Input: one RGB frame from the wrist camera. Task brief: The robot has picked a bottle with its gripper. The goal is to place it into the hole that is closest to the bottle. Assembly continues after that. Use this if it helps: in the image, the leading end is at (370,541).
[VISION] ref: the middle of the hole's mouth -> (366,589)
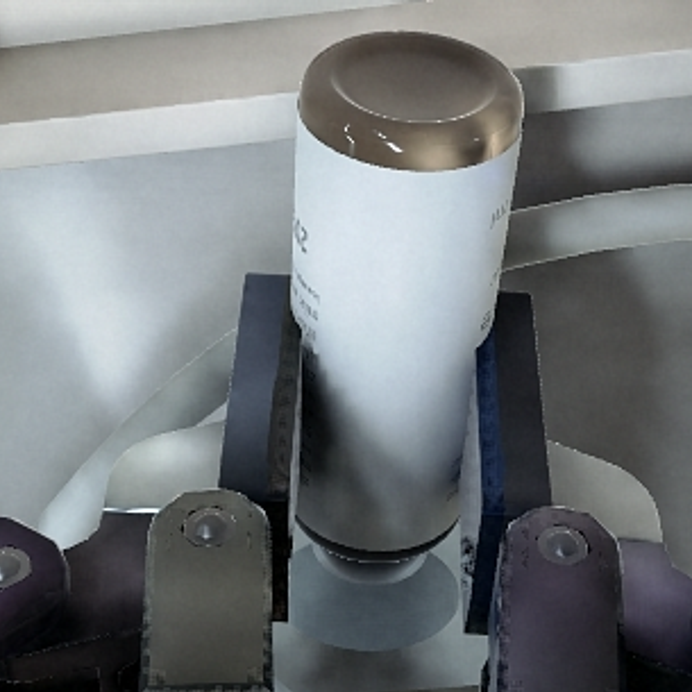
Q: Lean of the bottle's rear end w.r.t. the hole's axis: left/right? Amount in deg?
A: 1° right
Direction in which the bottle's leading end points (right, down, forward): [-0.07, 0.73, 0.68]
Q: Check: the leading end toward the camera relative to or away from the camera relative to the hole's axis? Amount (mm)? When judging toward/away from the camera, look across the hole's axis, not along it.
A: 2 mm away
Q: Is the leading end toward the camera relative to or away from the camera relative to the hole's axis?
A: Away
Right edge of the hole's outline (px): (459,595)
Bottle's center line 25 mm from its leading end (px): (383,403)
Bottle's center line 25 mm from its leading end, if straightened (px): (380,383)
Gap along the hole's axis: 7 mm
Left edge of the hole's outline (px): (273,583)
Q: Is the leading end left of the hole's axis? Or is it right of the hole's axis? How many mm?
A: 0 mm
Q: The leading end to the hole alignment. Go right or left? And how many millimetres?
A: 0 mm
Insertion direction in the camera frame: [-0.06, 0.84, 0.55]
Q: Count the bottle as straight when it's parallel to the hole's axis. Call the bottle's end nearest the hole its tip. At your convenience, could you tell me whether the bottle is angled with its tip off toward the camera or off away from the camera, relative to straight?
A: Away
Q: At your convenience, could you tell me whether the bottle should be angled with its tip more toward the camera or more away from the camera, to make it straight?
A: Toward
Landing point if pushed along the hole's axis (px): (367,582)
